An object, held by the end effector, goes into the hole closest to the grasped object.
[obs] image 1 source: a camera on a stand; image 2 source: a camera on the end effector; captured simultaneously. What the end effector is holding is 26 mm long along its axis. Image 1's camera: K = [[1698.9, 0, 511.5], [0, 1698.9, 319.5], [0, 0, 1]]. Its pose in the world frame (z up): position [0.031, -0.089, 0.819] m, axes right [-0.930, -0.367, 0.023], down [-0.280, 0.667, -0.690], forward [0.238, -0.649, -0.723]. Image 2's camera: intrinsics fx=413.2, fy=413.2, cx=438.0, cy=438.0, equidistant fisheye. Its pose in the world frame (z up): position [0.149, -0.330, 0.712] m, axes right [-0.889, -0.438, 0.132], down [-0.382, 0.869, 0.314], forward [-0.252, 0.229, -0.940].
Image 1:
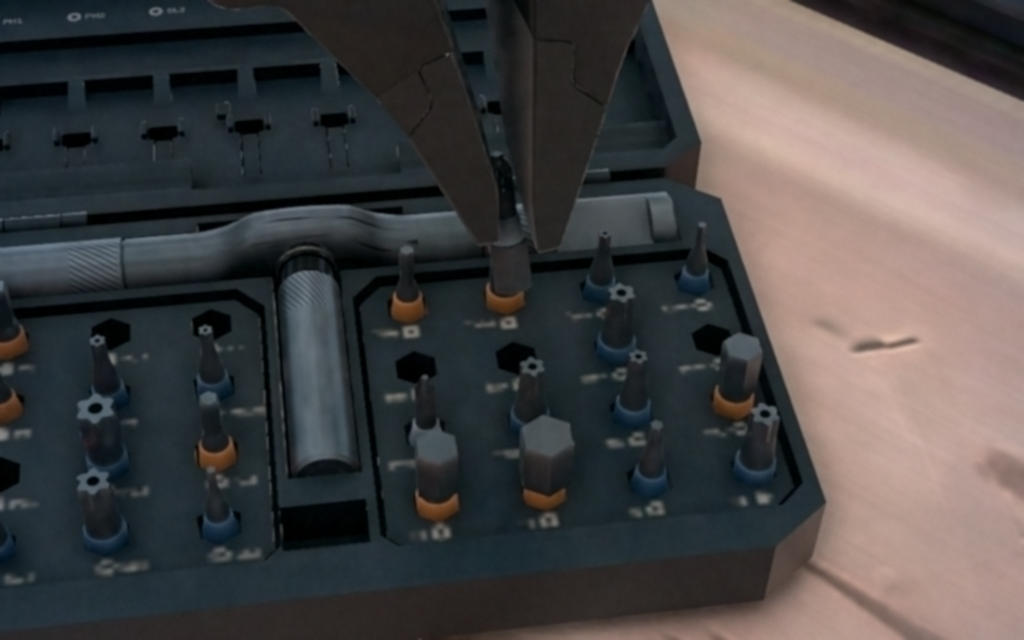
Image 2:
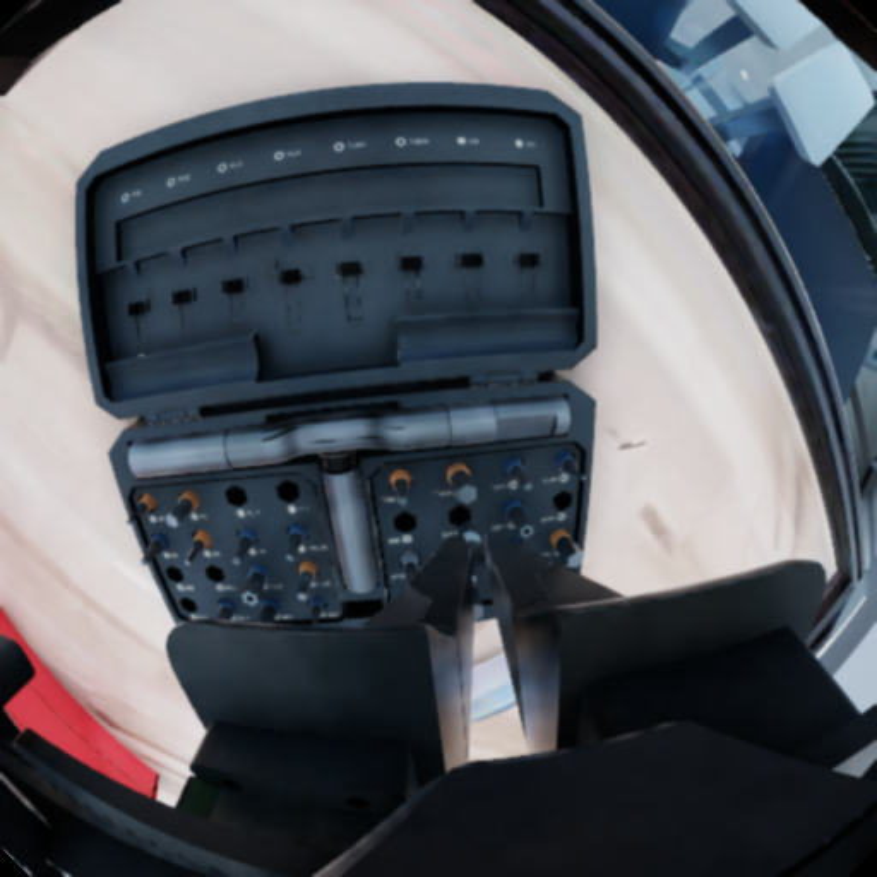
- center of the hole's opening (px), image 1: (516, 358)
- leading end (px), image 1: (512, 285)
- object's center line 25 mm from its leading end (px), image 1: (496, 157)
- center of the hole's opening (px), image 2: (460, 516)
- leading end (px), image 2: (467, 532)
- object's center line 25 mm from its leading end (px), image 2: (476, 563)
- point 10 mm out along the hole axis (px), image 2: (466, 531)
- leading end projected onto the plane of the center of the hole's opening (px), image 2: (458, 507)
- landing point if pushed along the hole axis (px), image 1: (510, 345)
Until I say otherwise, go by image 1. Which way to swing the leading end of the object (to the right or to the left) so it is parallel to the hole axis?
left
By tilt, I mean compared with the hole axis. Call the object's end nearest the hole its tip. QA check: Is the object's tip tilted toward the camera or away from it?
The tip is tilted 14° toward the camera.
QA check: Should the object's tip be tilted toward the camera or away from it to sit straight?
The tip should be tilted 14° away from the camera.
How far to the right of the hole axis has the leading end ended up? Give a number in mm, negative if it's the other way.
-1.1
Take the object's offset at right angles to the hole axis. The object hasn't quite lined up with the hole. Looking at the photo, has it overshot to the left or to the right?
It has overshot to the left.
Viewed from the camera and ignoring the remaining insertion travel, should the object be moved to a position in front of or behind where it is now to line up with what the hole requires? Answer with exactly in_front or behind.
in_front
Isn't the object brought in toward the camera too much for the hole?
No
